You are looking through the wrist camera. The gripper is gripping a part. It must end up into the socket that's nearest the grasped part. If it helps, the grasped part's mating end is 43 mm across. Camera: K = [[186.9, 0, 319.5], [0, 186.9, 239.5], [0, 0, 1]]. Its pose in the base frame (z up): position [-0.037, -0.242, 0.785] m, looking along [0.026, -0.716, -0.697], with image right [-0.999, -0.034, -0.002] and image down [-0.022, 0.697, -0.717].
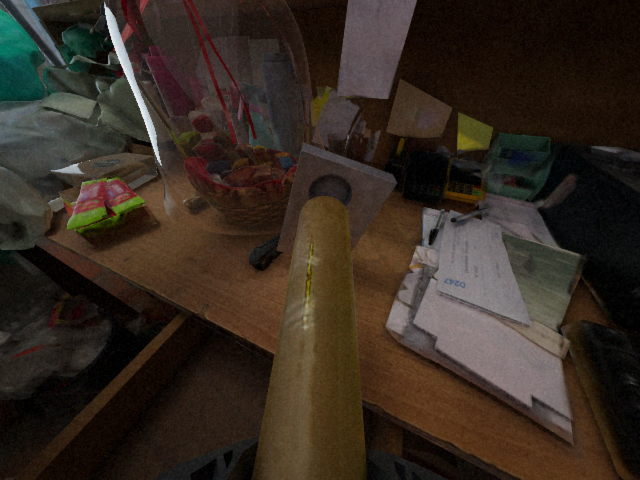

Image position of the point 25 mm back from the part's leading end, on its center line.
(323, 235)
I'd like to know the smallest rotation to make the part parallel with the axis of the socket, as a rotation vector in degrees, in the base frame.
[6, 0, 1]
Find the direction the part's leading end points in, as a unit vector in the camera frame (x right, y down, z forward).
[0.05, -0.76, 0.64]
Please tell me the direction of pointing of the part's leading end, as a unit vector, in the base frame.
[-0.02, -0.99, 0.10]
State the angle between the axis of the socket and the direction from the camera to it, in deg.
31
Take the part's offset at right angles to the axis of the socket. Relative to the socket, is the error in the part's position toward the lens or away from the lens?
Toward the lens
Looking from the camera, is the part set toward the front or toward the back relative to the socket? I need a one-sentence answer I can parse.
It is set toward the front.
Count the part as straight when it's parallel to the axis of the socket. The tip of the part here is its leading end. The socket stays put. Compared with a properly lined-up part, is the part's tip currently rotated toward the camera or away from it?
The tip is rotated 6° toward the camera.
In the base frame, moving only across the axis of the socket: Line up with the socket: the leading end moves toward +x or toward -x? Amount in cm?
0.5 cm -x
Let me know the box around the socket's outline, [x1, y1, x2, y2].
[308, 174, 351, 212]
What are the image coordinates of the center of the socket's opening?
(329, 195)
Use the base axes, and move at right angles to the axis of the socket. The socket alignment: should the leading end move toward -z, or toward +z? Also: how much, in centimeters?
0.6 cm -z
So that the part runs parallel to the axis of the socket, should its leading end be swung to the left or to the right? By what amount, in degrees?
1° left
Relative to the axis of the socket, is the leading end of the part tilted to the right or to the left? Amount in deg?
1° right
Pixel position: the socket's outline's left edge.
(308, 195)
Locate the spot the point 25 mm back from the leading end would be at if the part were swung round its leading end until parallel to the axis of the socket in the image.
(323, 233)
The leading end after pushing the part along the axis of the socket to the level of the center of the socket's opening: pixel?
(325, 190)
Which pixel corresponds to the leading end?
(324, 214)
